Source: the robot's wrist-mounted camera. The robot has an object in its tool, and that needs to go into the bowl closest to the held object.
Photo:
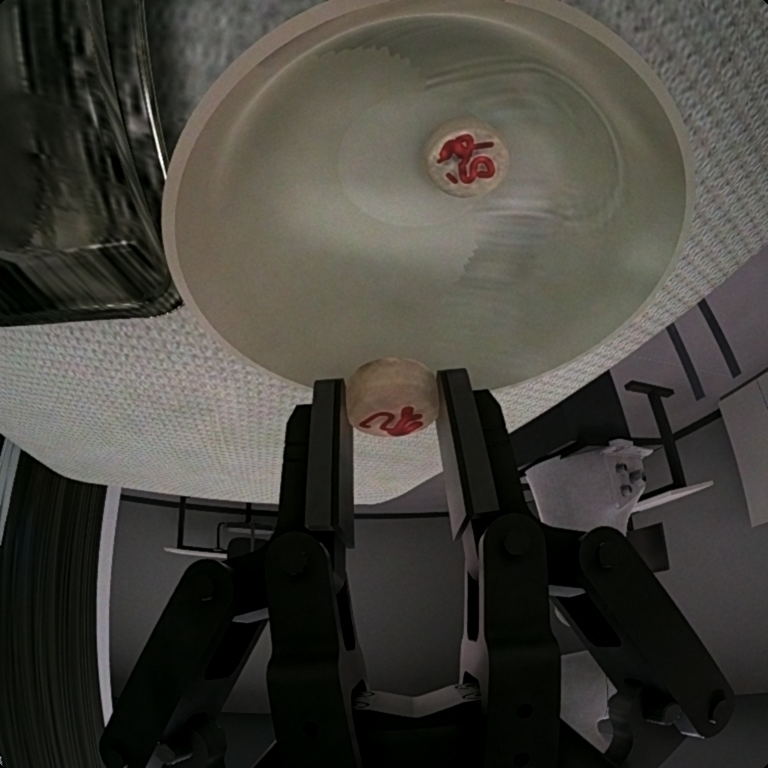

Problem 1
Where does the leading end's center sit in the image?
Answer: (391, 383)
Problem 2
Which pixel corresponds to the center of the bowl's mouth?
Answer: (449, 285)
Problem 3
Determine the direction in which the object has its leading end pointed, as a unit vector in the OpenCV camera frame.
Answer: [-0.05, -0.81, 0.58]
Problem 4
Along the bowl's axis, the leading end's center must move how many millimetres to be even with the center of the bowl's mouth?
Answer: 7.7 mm
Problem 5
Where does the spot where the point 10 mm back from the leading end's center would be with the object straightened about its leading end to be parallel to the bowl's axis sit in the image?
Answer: (393, 417)
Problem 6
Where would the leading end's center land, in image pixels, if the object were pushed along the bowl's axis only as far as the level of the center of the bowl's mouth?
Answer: (389, 359)
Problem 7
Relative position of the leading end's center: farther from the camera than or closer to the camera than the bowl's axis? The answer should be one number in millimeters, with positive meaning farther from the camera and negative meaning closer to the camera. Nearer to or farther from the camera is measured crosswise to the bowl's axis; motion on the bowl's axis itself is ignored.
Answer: 27.1
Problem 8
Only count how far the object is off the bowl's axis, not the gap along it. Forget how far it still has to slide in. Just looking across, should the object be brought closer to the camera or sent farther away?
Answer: closer
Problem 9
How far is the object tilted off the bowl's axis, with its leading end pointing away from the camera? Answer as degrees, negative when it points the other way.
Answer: 7
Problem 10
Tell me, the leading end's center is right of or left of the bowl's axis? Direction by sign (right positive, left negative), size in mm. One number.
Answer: -17.2
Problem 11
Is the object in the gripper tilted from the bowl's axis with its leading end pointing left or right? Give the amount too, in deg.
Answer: Left, 1°
